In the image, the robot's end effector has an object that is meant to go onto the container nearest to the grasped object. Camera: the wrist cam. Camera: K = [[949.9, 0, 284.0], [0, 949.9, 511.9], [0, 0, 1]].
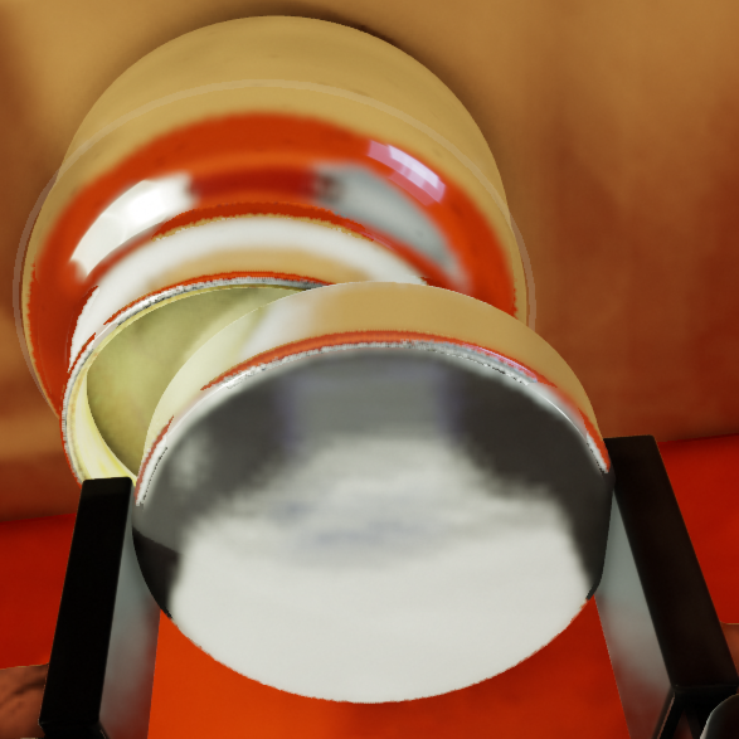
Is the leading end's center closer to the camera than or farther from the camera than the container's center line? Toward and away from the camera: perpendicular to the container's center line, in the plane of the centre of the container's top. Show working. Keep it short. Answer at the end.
Leading end at [368, 487], container at [263, 453]
Gap along the axis ≈ 4.3 mm
Pushed straight on, it lands at [367, 467]
Its miss has a component of 10.6 px farther from the camera
Scale that way ≈ 5.14 px/mm
Offset = 10.6 / 5.14 = 2.1 mm
So: farther
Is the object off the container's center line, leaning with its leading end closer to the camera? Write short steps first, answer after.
If it were straight, the object would be seen about 44° from end-on
It's seen about 38° from end-on
Its back end leans 44 - 38 = 6° closer to the camera, so its leading end points farther from the camera
So: no
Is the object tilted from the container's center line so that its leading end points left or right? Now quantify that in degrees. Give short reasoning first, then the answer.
Leading end at [368, 487]
10 mm back along its center line: [370, 533]
If it were straight, that would be at [369, 539]
The difference has a component of 0.3 px right
At about 7.5 px/mm, that's 0.3 / 7.5 = 0.0 mm
Its back end leans asin(0.0 / 10) = 0° that way
So: 0°
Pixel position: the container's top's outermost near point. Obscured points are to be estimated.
[258, 272]
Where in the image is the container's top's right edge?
[470, 459]
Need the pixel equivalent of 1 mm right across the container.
7.0
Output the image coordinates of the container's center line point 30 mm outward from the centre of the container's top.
[248, 619]
